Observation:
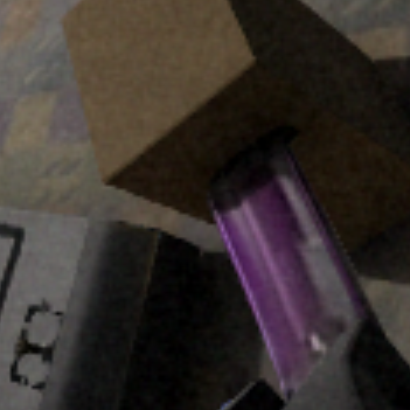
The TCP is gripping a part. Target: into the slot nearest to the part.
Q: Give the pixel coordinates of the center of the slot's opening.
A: (251, 157)
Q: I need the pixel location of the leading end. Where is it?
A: (245, 170)
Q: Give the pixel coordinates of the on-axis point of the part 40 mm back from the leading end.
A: (318, 340)
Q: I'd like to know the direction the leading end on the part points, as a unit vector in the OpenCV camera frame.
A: [-0.34, -0.76, 0.56]
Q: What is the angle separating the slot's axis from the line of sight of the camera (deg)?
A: 57°
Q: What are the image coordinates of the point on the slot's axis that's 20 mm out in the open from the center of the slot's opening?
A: (282, 232)
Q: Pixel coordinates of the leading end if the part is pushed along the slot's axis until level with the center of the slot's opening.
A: (240, 157)
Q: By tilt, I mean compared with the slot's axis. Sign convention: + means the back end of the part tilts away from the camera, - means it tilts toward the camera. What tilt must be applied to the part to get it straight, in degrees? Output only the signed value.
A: -5
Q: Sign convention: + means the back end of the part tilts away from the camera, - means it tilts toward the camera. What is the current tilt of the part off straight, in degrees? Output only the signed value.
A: +5
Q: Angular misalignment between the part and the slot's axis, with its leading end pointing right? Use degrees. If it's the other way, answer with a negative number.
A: -1
